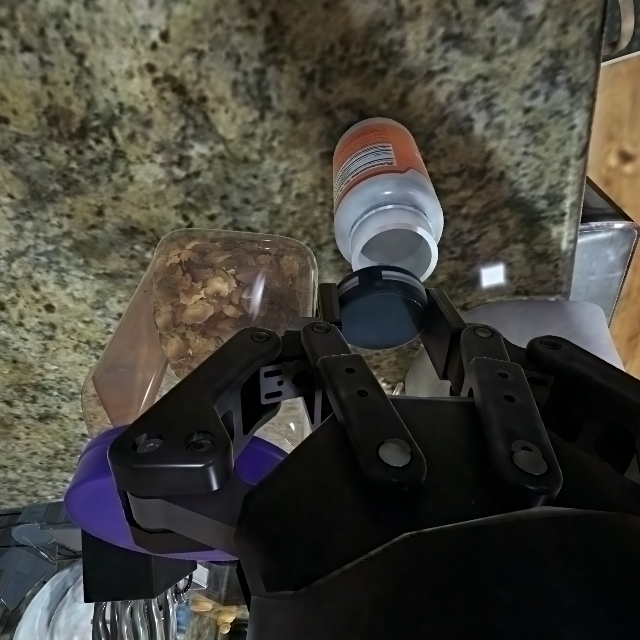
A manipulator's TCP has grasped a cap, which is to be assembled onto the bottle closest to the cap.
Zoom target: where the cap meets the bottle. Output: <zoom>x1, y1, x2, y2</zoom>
<zoom>310, 140, 520, 350</zoom>
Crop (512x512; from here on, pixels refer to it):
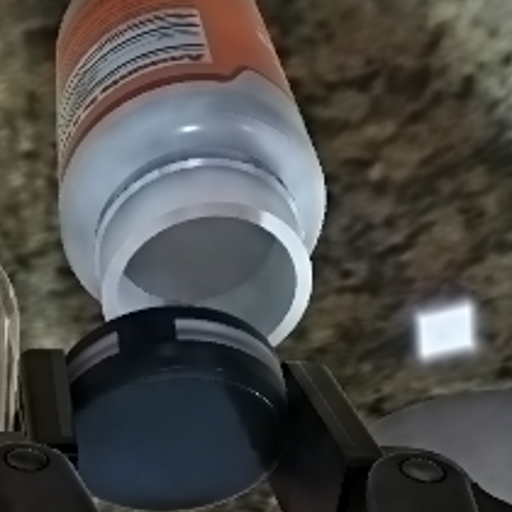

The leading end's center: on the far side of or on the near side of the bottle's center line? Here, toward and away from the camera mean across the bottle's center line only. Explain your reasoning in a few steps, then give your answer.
Leading end at [165, 386], bottle at [205, 293]
Gap along the axis ≈ 11.9 mm
Pushed straight on, it lands at [160, 343]
Its miss has a component of 40.4 px to the far side
Scale that way ≈ 4.47 px/mm
Offset = 40.4 / 4.47 = 9.0 mm
=> Far side

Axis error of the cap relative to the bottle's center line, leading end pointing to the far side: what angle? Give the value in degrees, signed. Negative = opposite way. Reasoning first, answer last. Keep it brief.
If it were straight, the cap would be seen about 41° from end-on
It's seen about 48° from end-on
Its back end leans 48 - 41 = 7° to the far side, so its leading end points to the near side
=> -7

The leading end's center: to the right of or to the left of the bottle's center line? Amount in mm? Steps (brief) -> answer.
Leading end at [165, 386], bottle at [205, 293]
Gap along the axis ≈ 11.9 mm
Pushed straight on, it lands at [160, 343]
Its miss has a component of 53.0 px left
Scale that way ≈ 5.71 px/mm
Offset = 53.0 / 5.71 = 9.3 mm
=> 9.3 mm left
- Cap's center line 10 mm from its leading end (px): [171, 430]
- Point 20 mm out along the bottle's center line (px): [220, 367]
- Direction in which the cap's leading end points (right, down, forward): [0.00, -0.77, 0.64]
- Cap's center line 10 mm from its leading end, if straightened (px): [171, 425]
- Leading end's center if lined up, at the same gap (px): [214, 336]
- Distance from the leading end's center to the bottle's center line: 13.0 mm
